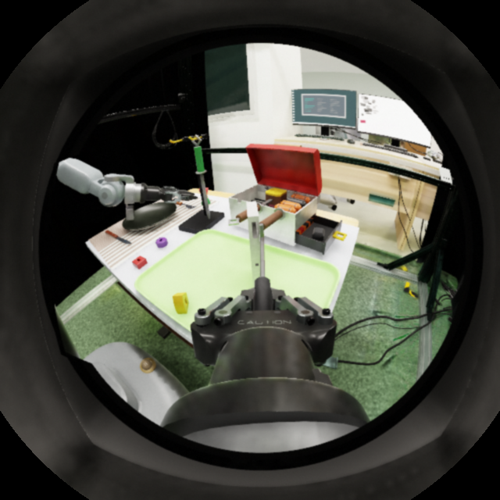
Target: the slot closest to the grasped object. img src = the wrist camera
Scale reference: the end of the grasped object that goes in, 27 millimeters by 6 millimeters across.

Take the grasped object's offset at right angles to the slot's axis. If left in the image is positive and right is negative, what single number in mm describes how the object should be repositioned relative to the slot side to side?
+10 mm
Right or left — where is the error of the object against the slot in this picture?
Right
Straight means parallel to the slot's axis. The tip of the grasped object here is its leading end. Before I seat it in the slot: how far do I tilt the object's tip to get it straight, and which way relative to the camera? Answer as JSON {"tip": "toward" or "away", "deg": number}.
{"tip": "away", "deg": 4}
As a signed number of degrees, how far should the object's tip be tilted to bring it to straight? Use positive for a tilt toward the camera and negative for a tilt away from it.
-4°
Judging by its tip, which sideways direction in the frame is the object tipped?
Right
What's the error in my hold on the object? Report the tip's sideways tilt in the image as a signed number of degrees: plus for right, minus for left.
5°
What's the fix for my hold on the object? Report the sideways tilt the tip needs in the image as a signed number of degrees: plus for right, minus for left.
-5°
